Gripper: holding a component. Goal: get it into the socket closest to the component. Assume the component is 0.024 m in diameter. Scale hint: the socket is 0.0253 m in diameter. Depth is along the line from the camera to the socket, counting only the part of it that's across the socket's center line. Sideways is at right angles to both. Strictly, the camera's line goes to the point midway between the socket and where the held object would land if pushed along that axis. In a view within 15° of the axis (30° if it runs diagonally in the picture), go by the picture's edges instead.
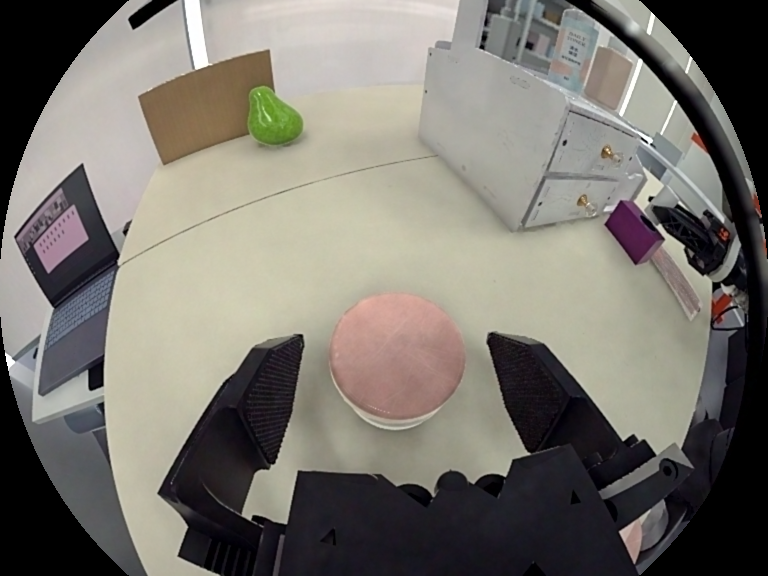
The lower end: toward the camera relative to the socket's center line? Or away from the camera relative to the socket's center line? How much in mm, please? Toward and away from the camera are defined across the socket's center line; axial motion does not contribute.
Unclear from this view: probably between 4 mm toward and 15 mm away. I'd look again from closer, or from another side.

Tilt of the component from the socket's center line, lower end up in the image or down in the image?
Up

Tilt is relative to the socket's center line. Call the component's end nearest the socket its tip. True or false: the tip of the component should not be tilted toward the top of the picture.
True

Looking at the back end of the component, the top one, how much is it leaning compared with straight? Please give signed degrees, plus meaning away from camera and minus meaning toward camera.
+5°

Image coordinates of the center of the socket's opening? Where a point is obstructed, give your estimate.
[647, 223]

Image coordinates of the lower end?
[650, 217]

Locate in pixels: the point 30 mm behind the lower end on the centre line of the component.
[666, 199]

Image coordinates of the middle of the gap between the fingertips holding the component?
[650, 201]

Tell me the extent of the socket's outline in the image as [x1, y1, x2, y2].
[640, 215, 655, 231]

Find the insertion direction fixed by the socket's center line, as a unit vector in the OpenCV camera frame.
[-0.05, 0.58, 0.82]

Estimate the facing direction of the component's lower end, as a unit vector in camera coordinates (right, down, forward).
[-0.17, 0.53, 0.83]

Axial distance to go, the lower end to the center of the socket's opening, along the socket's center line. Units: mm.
7 mm

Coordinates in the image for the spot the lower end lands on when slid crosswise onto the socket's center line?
[651, 218]

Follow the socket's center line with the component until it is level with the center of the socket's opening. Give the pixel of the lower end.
[647, 222]
